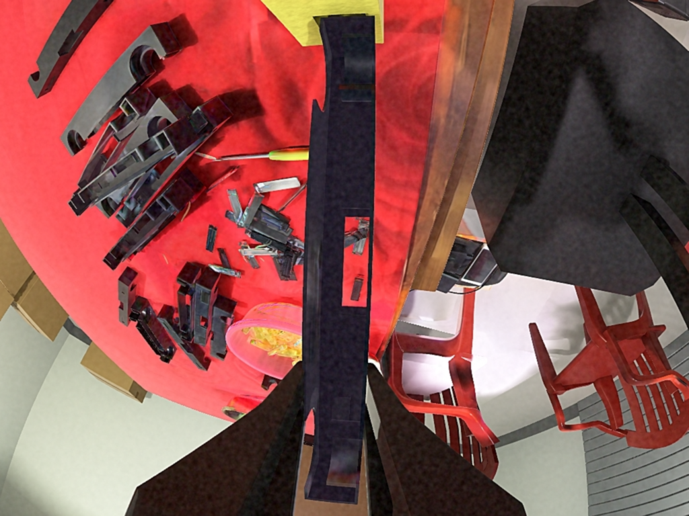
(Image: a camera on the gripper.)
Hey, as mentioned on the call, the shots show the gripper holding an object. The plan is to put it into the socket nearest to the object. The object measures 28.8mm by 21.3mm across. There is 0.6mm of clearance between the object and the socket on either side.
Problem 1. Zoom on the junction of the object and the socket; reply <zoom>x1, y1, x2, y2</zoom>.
<zoom>170, 0, 470, 300</zoom>
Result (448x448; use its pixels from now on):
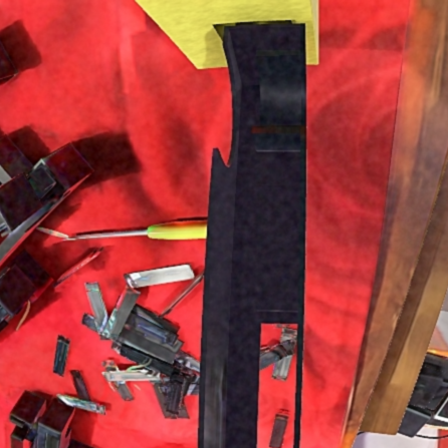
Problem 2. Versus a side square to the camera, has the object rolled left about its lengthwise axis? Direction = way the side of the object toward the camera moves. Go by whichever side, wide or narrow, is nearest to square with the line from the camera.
Yes
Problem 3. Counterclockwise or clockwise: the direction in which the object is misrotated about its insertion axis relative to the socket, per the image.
clockwise
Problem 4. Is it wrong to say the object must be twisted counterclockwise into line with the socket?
No
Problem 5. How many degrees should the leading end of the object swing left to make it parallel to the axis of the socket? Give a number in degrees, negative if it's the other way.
1
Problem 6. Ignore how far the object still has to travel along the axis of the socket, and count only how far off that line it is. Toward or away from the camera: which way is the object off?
Toward the camera
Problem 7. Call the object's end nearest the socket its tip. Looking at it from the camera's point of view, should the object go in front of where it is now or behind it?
behind
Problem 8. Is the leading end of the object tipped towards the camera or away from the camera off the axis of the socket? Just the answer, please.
Away
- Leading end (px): (268, 56)
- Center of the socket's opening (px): (259, 41)
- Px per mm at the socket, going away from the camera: 1.2
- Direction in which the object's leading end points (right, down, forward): [0.03, -1.00, -0.01]
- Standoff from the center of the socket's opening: 8.9 mm
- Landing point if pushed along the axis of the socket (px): (269, 31)
